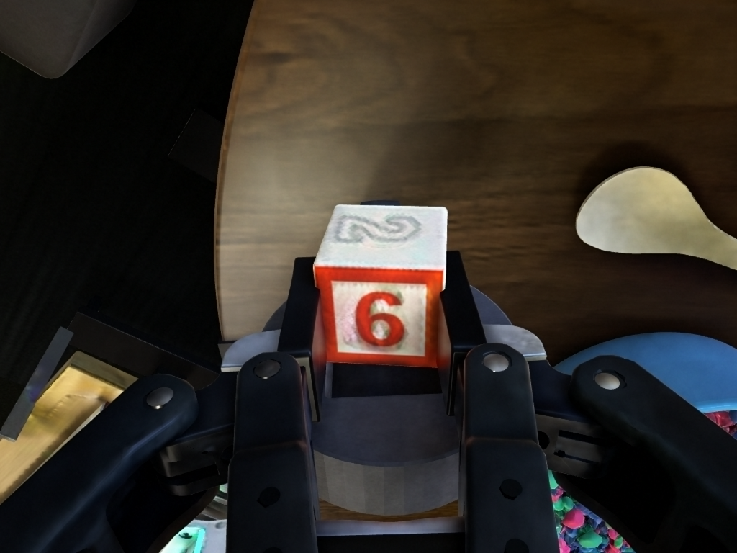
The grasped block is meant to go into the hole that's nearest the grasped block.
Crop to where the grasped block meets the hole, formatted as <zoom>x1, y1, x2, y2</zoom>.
<zoom>280, 200, 570, 490</zoom>
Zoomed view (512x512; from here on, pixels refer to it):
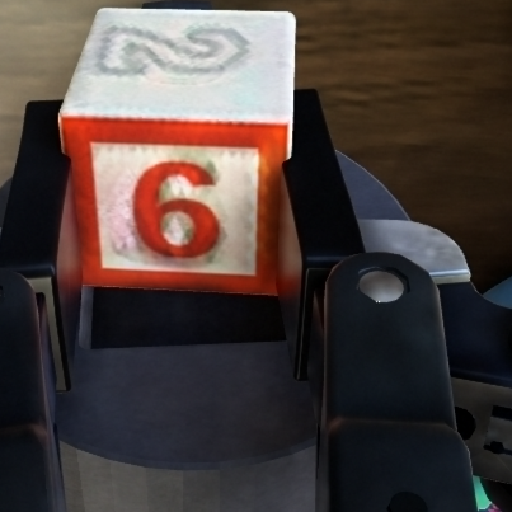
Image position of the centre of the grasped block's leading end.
(189, 226)
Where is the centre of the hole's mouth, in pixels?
(190, 258)
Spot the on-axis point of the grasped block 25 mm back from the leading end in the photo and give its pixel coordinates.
(187, 86)
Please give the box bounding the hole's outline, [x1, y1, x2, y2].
[78, 181, 311, 349]
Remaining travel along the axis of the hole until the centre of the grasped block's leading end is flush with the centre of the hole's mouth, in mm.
7 mm
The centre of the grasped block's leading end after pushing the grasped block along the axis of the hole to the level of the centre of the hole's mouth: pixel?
(190, 260)
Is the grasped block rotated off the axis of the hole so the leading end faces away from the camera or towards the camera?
towards
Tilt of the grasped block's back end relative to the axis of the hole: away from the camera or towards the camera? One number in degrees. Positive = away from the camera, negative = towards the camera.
6
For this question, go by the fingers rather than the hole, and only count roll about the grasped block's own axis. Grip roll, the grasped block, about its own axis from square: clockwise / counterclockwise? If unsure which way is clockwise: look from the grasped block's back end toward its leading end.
clockwise
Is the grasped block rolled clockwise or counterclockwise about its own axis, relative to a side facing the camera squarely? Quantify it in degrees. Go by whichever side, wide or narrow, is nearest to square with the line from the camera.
clockwise, 6 deg
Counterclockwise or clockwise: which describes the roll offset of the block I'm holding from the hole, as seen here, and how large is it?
Clockwise, 8°.
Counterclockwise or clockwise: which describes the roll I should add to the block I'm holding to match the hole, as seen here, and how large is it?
Counterclockwise, 8°.
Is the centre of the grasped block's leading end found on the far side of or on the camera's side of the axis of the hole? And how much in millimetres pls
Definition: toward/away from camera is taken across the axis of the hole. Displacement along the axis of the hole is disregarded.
0 mm
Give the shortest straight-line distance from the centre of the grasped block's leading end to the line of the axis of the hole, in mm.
0 mm
